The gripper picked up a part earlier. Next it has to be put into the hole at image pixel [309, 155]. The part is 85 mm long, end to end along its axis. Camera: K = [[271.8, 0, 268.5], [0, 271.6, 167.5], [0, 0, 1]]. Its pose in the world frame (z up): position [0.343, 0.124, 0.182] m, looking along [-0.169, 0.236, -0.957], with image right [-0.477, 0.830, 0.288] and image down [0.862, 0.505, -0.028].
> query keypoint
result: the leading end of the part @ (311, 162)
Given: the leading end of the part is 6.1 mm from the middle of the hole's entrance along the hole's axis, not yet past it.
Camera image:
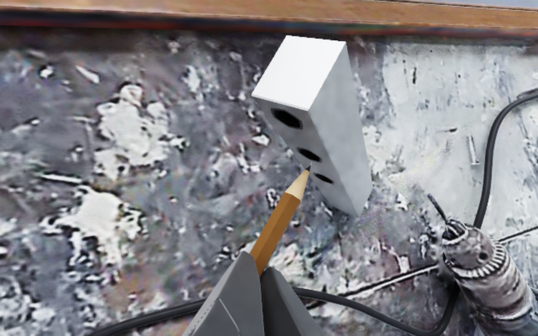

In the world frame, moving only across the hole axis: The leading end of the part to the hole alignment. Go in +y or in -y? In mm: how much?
+y, 3 mm

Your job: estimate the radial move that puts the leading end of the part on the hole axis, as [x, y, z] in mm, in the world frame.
[0.0, 3.1, -14.6]

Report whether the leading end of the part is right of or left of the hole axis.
Right

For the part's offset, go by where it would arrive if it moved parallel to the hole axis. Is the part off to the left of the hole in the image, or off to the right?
It's off to the right.

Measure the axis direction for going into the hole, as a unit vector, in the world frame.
[-1.00, 0.00, 0.00]

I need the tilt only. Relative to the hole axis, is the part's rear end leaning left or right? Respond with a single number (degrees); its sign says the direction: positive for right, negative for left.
-1

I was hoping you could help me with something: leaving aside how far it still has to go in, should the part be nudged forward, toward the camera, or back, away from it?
back

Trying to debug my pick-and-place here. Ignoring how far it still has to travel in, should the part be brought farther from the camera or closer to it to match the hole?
Farther

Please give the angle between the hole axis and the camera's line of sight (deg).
74°

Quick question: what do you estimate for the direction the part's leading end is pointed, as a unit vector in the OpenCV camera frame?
[0.50, -0.83, 0.25]

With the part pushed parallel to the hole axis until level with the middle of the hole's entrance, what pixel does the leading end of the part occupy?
(319, 147)
